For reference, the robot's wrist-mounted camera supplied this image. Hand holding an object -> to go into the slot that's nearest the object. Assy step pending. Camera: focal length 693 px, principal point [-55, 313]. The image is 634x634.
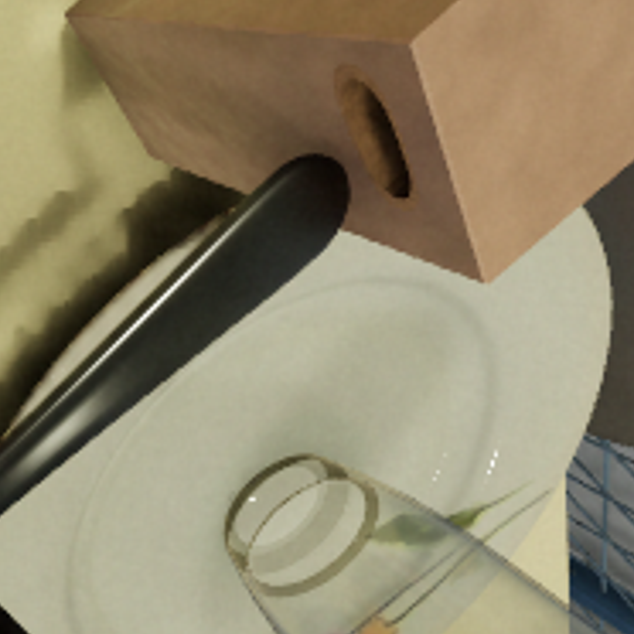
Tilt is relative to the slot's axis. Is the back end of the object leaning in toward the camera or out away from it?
toward
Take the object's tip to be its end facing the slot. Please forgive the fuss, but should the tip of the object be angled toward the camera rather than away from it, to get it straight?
Yes
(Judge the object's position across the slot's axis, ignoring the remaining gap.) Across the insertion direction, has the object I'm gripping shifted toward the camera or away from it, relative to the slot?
It has shifted away from the camera.
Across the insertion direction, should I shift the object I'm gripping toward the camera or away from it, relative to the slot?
I should shift it toward the camera.
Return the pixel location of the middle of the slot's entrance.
[376, 141]
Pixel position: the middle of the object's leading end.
[344, 172]
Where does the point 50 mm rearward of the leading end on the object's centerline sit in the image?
[129, 367]
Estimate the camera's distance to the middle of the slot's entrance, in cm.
12.9 cm
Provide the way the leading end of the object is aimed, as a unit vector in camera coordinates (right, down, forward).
[0.74, -0.67, 0.00]
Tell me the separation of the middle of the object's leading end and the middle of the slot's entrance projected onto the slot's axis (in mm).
0 mm
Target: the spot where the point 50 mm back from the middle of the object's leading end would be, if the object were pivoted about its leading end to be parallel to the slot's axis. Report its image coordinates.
[125, 365]
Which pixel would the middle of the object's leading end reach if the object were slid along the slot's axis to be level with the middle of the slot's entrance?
[346, 170]
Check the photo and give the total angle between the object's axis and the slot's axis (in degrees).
3°
